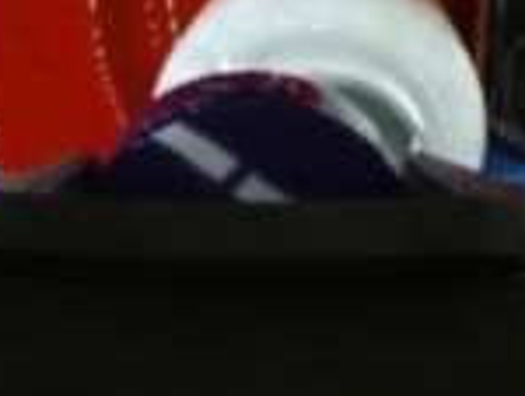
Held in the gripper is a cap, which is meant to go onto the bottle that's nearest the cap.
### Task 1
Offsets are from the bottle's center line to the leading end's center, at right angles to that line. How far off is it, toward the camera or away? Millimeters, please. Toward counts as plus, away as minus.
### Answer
-2.1 mm
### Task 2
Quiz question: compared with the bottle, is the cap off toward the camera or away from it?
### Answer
Away from it
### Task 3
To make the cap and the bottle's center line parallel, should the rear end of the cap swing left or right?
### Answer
Left
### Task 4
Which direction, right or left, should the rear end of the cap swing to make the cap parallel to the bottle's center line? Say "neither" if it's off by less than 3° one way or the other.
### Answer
Left
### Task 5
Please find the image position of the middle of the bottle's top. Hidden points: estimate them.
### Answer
(312, 184)
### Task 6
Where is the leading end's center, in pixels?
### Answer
(248, 214)
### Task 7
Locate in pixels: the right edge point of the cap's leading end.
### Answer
(401, 231)
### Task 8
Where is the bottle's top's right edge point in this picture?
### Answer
(433, 200)
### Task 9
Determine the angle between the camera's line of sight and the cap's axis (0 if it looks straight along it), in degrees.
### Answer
22°
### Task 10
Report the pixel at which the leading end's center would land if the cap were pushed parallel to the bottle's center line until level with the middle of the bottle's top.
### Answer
(255, 187)
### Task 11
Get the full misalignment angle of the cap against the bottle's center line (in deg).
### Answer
5°
